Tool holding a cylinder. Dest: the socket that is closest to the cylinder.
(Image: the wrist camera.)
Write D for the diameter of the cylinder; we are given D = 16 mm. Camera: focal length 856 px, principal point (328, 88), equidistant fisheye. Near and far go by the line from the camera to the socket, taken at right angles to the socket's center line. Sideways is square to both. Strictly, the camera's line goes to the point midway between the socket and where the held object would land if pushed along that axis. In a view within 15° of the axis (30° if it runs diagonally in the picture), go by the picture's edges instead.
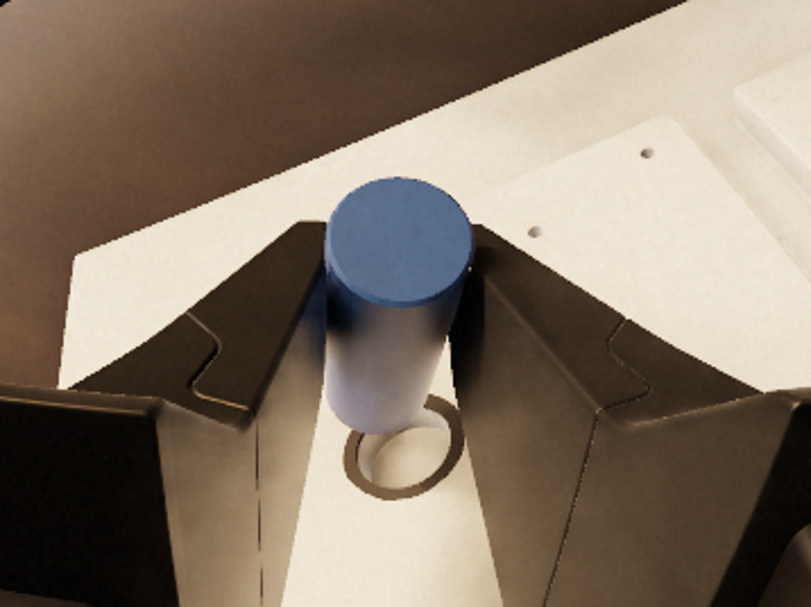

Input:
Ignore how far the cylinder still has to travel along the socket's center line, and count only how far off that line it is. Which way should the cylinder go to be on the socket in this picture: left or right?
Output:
left
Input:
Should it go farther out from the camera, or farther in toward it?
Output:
Farther out from the camera, 0.9 mm.
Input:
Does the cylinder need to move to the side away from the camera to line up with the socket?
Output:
Yes
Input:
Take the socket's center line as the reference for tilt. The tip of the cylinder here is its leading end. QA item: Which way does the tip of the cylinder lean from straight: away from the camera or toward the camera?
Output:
The tip leans 25° away from the camera.
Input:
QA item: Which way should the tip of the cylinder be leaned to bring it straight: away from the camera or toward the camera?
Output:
The tip should be leaned 25° toward the camera.
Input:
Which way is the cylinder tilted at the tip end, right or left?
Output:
Left
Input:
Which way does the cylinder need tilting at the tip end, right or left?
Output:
Right
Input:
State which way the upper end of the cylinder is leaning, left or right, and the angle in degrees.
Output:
Right, 12 degrees
